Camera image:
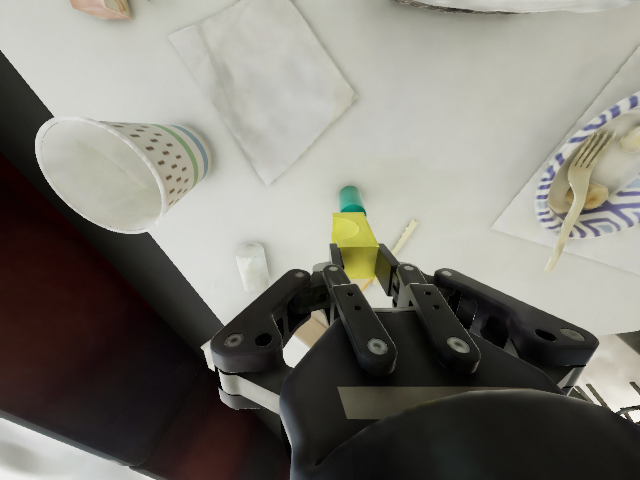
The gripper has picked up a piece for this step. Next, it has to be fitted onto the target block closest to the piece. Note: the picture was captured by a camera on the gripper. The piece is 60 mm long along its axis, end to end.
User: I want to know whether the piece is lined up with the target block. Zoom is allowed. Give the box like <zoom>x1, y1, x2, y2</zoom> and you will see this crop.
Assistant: <zoom>300, 180, 410, 290</zoom>
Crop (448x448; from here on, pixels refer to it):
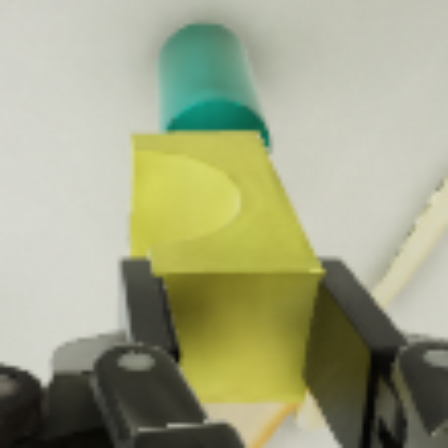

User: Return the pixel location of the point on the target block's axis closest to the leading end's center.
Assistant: (221, 187)

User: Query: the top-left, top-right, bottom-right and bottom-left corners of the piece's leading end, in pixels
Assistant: (130, 132), (258, 130), (246, 240), (127, 242)

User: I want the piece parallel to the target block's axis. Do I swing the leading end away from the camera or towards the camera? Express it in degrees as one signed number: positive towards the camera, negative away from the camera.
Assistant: 1

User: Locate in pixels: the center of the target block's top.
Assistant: (215, 151)

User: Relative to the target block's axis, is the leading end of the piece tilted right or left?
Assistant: Left

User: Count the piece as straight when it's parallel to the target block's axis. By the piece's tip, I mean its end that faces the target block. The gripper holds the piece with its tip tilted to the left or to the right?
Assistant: The tip is tilted to the left.

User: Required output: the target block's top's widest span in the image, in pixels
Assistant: 113 px

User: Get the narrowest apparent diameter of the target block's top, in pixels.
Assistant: 100 px

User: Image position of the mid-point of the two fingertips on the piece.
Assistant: (223, 311)

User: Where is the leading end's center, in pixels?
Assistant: (190, 188)

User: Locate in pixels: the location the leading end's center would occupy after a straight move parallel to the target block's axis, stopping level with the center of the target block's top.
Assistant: (186, 152)

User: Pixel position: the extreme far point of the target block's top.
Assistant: (222, 200)

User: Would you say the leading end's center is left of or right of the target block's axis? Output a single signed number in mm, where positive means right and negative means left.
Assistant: -7

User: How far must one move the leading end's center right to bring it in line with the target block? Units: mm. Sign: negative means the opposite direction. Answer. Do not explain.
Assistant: 7

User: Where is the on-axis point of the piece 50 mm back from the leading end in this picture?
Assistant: (223, 308)

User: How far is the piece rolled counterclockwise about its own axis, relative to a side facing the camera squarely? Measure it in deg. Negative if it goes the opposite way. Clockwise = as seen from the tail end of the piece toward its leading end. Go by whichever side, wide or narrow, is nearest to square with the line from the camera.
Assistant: -17

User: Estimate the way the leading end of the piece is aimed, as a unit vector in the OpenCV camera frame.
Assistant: [-0.02, -0.51, 0.86]
